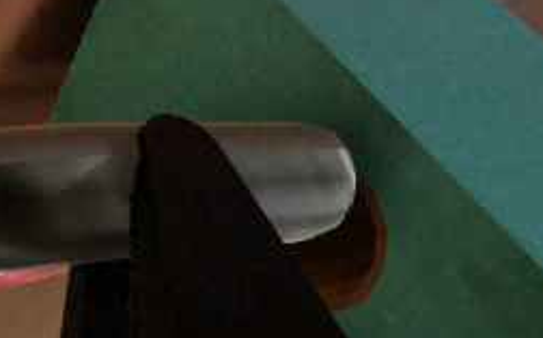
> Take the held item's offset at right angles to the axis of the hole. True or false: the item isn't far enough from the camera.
True

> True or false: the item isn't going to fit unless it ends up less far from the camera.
False

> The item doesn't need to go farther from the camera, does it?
Yes, it does.

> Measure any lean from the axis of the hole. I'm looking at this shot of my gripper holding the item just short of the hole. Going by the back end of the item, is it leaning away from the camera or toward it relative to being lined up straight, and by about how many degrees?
Away from the camera, 2.9°

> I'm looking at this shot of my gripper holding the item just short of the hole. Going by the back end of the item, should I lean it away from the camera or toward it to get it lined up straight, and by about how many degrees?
Toward the camera, 2.9°

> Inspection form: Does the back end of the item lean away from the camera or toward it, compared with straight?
The back end leans 2.9° away from the camera.

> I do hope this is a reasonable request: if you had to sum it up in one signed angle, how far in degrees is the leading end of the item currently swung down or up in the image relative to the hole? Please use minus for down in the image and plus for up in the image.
-5.1°

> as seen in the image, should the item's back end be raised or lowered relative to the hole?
it should be lowered.

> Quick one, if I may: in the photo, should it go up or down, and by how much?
Down, 5.8 mm
